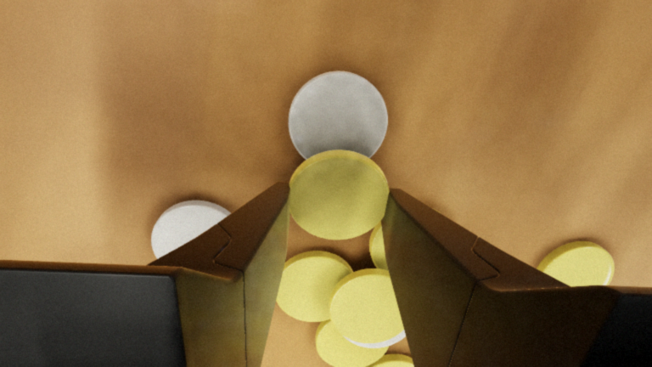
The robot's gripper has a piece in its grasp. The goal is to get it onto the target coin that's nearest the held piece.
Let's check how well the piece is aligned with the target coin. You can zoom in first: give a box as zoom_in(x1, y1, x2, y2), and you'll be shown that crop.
zoom_in(170, 10, 490, 330)
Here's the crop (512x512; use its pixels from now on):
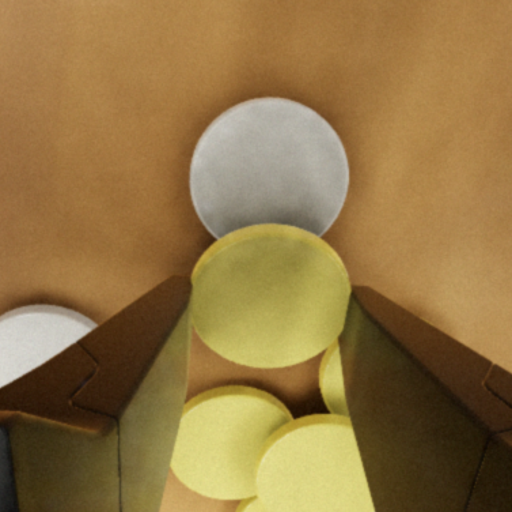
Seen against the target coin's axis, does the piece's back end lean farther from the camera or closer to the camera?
Farther
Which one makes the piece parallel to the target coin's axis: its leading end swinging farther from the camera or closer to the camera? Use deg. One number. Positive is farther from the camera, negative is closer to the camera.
6.9
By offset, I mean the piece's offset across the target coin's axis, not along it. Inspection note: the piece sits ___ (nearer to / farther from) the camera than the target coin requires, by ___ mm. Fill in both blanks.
Farther from, 17.1 mm
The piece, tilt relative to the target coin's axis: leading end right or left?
Right
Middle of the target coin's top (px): (270,183)
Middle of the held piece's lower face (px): (269,294)
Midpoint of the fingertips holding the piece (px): (262,307)
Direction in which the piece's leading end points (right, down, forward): [-0.01, -0.53, 0.85]
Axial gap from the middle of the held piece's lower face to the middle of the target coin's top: 7.4 mm
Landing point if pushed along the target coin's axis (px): (264,277)
